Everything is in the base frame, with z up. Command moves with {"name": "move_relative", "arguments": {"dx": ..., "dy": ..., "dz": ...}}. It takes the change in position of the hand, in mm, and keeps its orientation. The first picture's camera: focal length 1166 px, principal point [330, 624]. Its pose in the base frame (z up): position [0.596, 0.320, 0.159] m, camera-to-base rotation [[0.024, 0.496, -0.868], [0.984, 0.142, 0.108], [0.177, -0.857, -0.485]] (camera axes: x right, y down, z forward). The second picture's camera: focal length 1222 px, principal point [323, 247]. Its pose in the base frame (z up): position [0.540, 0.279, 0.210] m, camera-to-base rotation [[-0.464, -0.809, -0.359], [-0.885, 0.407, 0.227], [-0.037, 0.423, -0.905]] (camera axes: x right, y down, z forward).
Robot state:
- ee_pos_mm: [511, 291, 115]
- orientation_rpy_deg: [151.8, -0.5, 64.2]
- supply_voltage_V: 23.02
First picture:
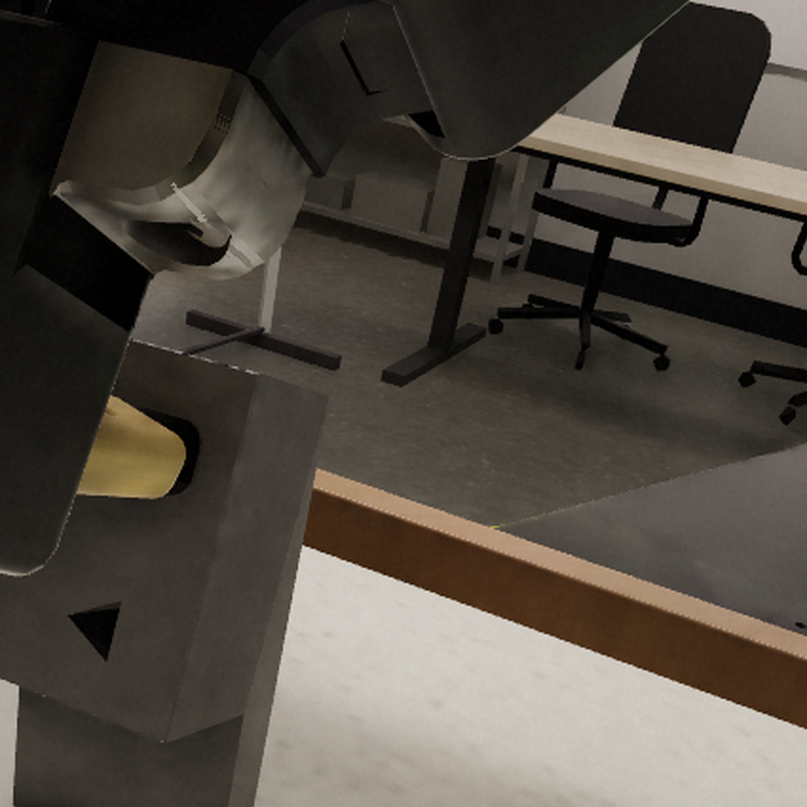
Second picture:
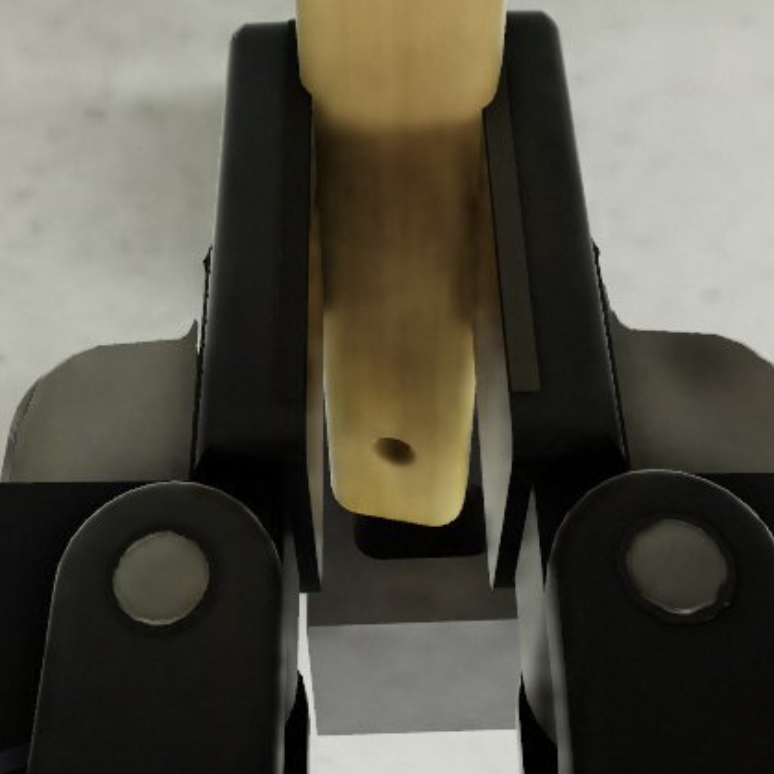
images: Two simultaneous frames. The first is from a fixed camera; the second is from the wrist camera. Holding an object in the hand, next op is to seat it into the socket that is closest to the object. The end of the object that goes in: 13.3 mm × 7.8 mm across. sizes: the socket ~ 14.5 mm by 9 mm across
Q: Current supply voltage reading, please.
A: 23.02 V
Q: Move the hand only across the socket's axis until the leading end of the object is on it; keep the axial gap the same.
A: {"name": "move_relative", "arguments": {"dx": -1, "dy": -2, "dz": 0}}
